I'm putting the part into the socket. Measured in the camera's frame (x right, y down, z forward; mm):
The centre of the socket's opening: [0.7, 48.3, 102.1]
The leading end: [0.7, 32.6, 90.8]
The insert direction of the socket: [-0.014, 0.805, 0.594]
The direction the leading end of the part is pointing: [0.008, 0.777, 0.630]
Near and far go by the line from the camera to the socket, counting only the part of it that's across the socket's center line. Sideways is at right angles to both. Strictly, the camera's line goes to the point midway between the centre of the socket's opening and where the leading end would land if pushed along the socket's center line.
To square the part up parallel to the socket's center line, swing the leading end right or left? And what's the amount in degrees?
Left, 1°

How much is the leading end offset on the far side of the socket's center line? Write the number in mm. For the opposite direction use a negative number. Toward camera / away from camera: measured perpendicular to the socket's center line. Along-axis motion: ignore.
0.2

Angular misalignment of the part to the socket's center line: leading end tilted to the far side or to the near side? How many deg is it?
Far side, 3°
